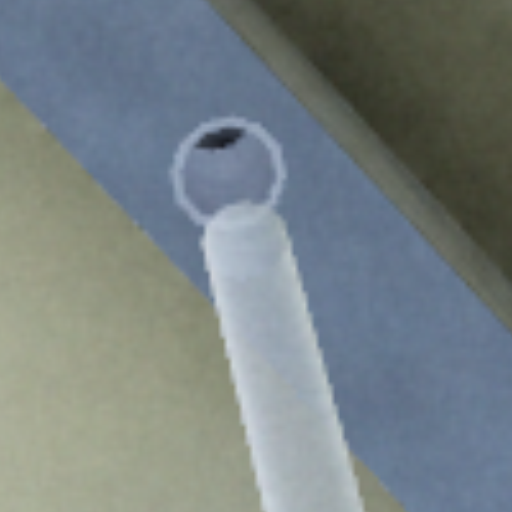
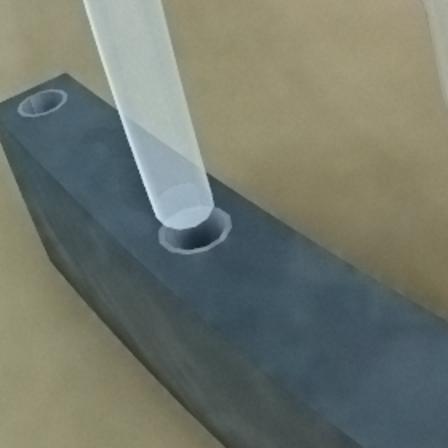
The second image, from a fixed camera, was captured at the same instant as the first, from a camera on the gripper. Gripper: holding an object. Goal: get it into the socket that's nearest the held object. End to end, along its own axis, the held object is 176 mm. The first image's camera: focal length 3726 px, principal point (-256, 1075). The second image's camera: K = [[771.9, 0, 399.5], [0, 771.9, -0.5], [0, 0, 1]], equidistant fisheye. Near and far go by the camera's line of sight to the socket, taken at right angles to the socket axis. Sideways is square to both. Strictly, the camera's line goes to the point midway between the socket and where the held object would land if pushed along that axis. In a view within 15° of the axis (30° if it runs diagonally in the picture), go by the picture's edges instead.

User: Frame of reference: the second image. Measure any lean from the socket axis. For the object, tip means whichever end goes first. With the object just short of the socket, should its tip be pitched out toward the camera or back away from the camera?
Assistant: Out toward the camera

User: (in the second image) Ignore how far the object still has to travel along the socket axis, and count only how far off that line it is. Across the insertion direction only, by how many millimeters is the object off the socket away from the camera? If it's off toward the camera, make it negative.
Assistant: -4 mm

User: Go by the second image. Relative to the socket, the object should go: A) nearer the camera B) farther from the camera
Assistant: B
